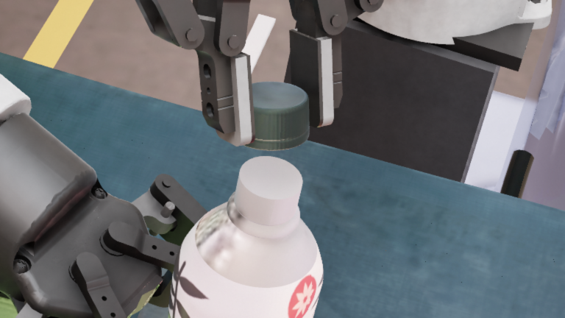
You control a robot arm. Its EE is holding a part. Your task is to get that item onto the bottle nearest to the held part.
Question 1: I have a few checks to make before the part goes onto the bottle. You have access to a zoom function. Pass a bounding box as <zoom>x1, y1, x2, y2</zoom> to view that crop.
<zoom>150, 80, 320, 250</zoom>
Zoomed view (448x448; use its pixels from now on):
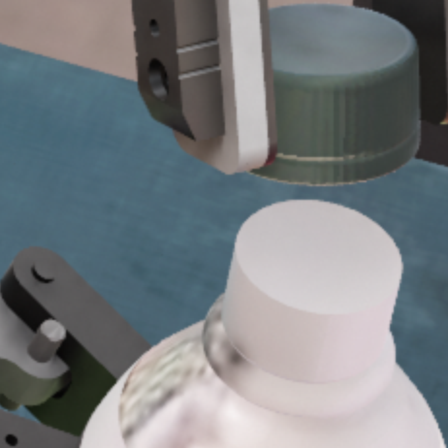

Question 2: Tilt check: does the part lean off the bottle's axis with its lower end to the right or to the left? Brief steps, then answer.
Lower end at (317, 142)
10 mm back along its center line: (318, 84)
If it were straight, that would be at (327, 93)
The difference has a component of 11.0 px to the left
At about 6.49 px/mm, that's 11.0 / 6.49 = 1.7 mm
Its rear end leans asin(1.7 / 10) = 10° that way, so its lower end points to the right
Answer: Right

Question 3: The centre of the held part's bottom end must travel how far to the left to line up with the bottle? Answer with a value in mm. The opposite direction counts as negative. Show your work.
Lower end at (317, 142), bottle at (319, 255)
Gap along the axis ≈ 24.4 mm
Pushed straight on, it lands at (292, 259)
Its miss has a component of 24.8 px to the left
Scale that way ≈ 6.29 px/mm
Offset = 24.8 / 6.29 = 3.9 mm
Answer: -3.9

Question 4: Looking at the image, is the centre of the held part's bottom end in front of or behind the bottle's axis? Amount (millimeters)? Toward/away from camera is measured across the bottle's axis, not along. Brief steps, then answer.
Lower end at (317, 142), bottle at (319, 255)
Gap along the axis ≈ 24.4 mm
Pushed straight on, it lands at (292, 259)
Its miss has a component of 9.4 px toward the viewer
Scale that way ≈ 4.1 px/mm
Offset = 9.4 / 4.1 = 2.3 mm
Answer: In front, 2.3 mm

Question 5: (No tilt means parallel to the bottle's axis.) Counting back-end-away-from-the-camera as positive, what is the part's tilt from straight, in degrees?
14 degrees

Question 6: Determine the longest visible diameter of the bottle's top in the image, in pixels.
168 px

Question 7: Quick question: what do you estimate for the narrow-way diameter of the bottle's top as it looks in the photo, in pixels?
109 px

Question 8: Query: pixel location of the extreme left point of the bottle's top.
(235, 238)

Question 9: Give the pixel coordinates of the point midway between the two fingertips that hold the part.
(326, 90)

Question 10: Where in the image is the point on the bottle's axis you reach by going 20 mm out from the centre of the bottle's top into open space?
(339, 160)
